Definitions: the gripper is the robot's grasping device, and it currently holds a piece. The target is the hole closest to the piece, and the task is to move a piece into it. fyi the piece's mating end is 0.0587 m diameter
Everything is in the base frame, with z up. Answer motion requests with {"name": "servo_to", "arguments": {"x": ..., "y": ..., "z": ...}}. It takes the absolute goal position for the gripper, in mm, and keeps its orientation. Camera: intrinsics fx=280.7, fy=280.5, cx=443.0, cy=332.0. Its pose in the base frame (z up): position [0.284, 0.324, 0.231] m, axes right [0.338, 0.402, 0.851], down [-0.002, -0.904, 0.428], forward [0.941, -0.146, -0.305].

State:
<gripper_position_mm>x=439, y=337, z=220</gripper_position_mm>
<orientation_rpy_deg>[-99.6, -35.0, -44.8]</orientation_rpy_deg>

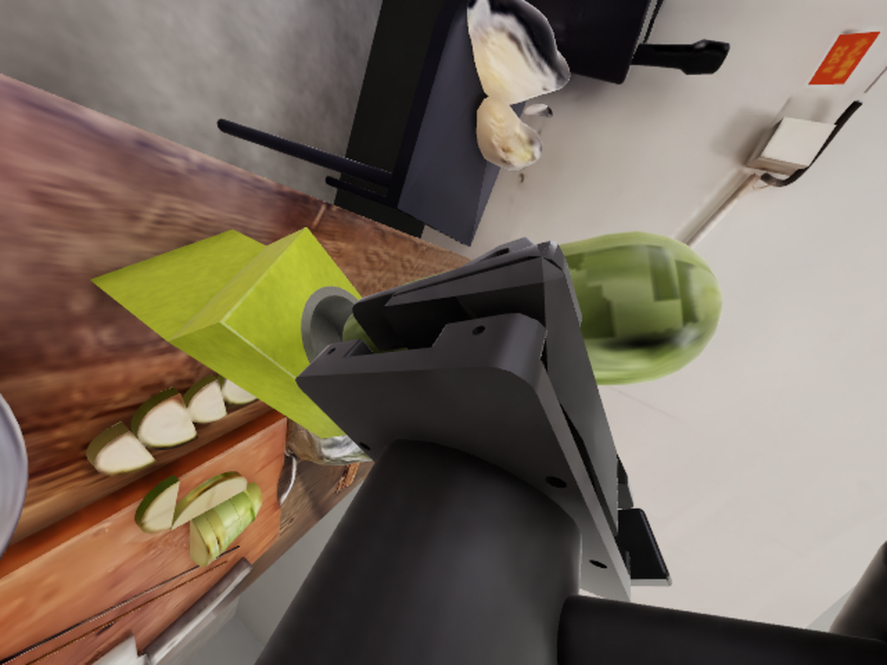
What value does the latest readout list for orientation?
[-99.6, -35.0, -44.8]

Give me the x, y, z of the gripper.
x=439, y=337, z=220
